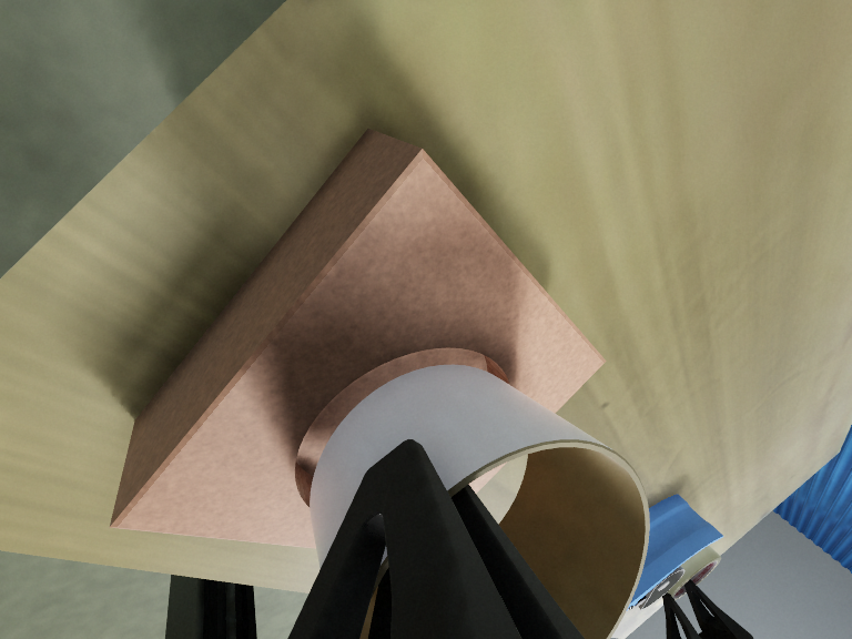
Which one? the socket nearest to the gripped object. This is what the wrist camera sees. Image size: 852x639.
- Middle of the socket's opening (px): [414, 444]
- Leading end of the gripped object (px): [433, 478]
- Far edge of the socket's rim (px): [442, 496]
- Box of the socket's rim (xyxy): [295, 348, 511, 523]
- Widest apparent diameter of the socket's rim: 238 px
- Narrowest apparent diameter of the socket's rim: 145 px
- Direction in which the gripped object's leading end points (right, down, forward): [-0.39, -0.22, 0.89]
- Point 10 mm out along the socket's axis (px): [426, 466]
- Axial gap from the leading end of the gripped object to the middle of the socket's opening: 13 mm
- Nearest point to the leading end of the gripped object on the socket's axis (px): [430, 473]
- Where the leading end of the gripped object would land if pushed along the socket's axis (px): [418, 450]

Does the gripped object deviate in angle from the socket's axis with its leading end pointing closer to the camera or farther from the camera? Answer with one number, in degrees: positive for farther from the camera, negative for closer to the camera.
16.6

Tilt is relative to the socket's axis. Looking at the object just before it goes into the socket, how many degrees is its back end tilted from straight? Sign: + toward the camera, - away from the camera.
+16.6°

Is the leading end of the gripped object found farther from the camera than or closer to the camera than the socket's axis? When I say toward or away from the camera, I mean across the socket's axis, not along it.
Farther

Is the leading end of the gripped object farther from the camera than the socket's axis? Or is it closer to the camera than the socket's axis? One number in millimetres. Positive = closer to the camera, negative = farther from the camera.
-4
